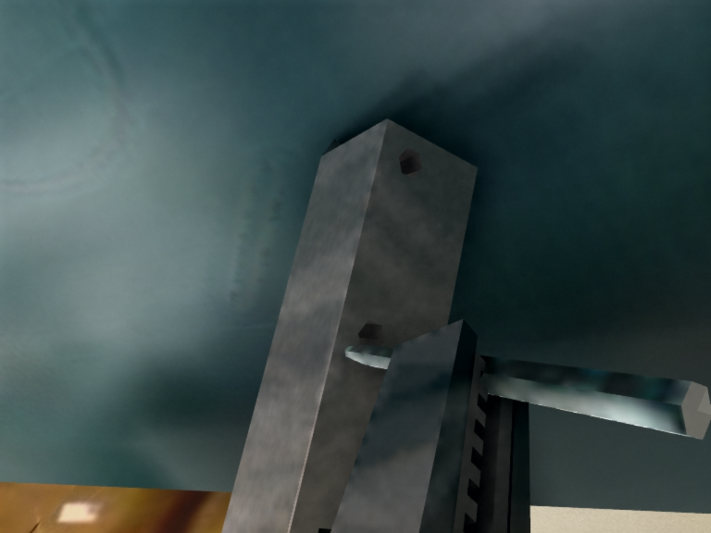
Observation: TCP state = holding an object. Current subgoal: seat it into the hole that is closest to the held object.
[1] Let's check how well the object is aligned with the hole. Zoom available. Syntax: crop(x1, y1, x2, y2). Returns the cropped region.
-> crop(290, 270, 410, 390)
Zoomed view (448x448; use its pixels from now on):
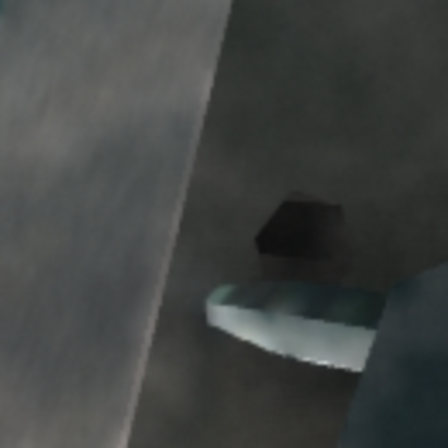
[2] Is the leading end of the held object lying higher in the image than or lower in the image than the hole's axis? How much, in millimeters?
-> Lower, 3.8 mm
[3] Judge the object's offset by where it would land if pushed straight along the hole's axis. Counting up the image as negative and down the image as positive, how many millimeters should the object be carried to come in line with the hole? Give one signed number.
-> -3.8 mm
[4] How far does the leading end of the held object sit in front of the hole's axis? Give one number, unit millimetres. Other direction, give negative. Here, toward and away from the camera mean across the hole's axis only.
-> 6.1
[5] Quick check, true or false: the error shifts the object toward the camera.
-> True
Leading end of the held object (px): [221, 307]
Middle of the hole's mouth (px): [305, 251]
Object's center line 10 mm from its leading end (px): [317, 323]
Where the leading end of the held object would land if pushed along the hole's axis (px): [207, 305]
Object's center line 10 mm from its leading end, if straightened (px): [317, 323]
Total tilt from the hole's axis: 0°
